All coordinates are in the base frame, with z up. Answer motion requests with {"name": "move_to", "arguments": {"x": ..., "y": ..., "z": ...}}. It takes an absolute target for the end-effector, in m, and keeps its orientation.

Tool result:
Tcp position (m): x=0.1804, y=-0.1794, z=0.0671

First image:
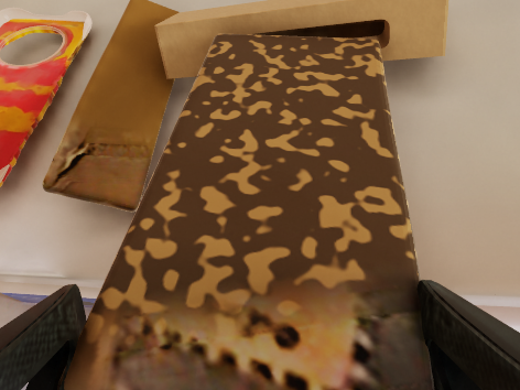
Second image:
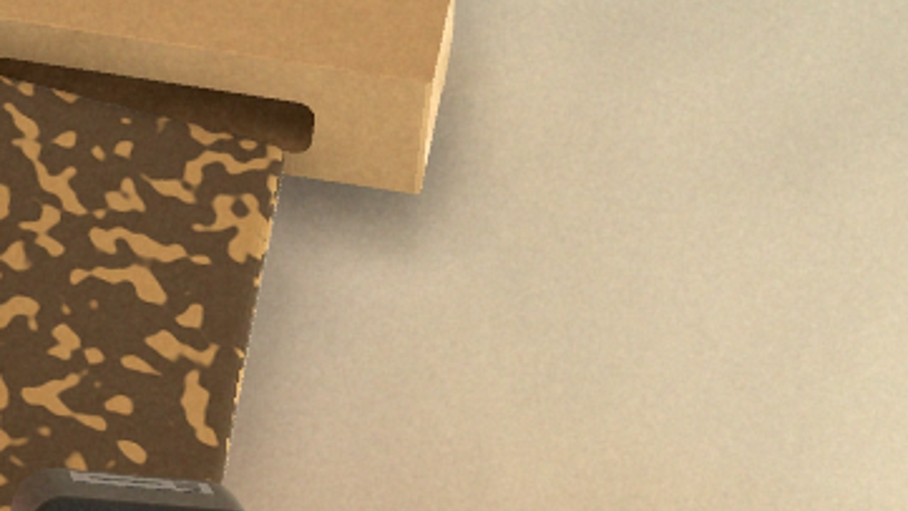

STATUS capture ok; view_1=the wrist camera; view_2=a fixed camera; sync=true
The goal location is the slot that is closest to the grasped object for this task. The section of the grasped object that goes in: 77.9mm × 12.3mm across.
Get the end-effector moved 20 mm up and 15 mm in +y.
{"name": "move_to", "arguments": {"x": 0.1804, "y": -0.1644, "z": 0.0871}}
